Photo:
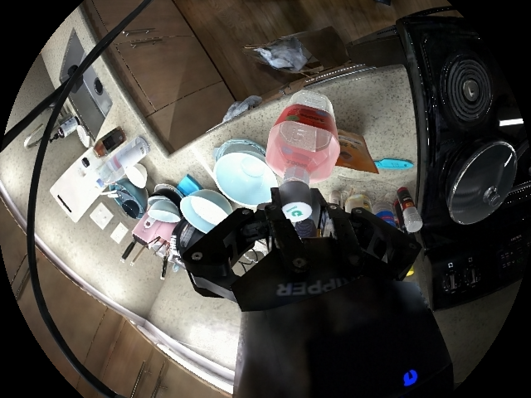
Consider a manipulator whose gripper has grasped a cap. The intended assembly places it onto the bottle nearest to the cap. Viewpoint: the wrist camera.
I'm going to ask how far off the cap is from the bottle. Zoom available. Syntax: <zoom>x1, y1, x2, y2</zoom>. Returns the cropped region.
<zoom>240, 150, 340, 250</zoom>
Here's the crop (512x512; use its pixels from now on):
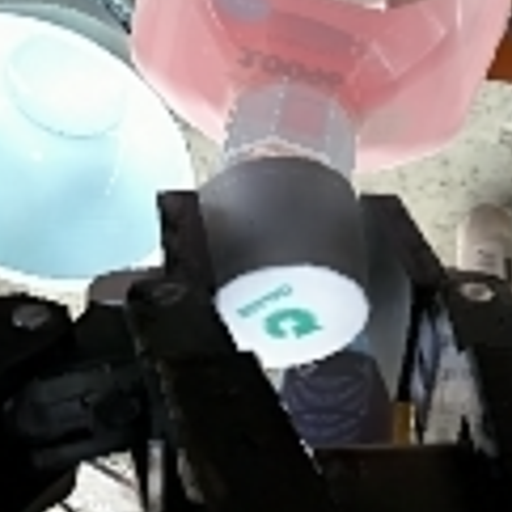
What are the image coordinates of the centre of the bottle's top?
(277, 194)
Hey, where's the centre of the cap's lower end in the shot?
(272, 218)
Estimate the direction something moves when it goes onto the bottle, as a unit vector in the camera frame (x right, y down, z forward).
[0.25, -0.68, 0.69]
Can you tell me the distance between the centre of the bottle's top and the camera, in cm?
18.1 cm
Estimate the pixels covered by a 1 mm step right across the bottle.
5.2
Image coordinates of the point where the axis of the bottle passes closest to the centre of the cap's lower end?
(271, 219)
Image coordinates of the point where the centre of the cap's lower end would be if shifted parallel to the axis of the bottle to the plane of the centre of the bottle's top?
(277, 193)
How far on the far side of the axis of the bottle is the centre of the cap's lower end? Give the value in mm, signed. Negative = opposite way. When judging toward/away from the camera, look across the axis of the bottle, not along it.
-0.1
